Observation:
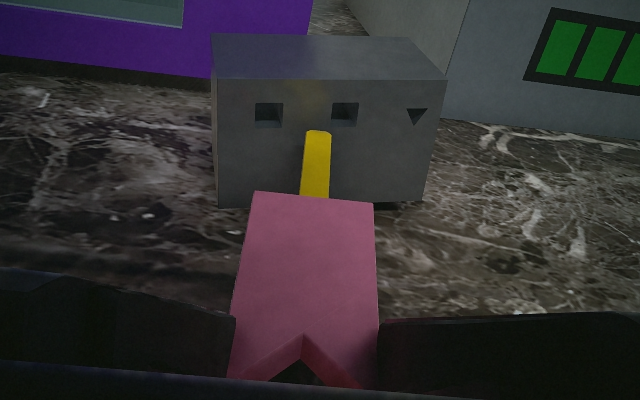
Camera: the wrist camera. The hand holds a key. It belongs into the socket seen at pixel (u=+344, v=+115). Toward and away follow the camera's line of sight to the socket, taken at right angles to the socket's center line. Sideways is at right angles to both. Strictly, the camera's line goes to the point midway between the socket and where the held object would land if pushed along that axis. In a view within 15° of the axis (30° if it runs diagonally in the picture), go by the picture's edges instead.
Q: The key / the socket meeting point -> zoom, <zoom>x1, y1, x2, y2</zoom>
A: <zoom>210, 70, 370, 230</zoom>
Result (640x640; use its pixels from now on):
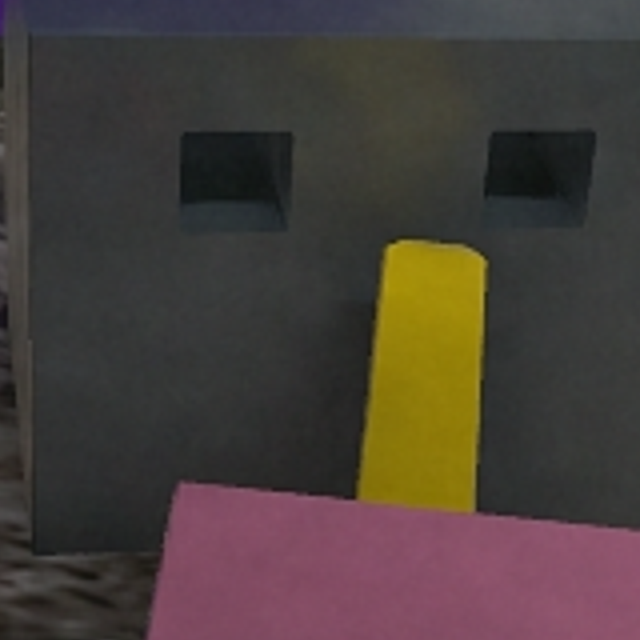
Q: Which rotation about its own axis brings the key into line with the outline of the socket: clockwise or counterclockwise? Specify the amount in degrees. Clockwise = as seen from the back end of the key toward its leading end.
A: 1 deg counterclockwise
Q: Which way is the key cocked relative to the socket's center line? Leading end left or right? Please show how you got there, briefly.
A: Leading end at (431, 269)
30 mm back along its center line: (410, 544)
If it were straight, that would be at (531, 507)
The difference has a component of 125.6 px left
At about 16.76 px/mm, that's 125.6 / 16.76 = 7.5 mm
Its back end leans asin(7.5 / 30) = 14° that way, so its leading end points right
So: right
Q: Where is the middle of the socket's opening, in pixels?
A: (538, 180)
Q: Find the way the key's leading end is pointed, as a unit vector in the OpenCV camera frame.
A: [0.04, -0.63, 0.78]
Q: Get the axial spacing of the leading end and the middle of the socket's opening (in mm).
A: 5.9
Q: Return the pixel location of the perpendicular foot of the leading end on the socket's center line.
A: (558, 217)
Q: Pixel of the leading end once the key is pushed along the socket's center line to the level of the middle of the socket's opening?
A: (415, 231)
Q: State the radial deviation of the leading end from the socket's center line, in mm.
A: 9.5
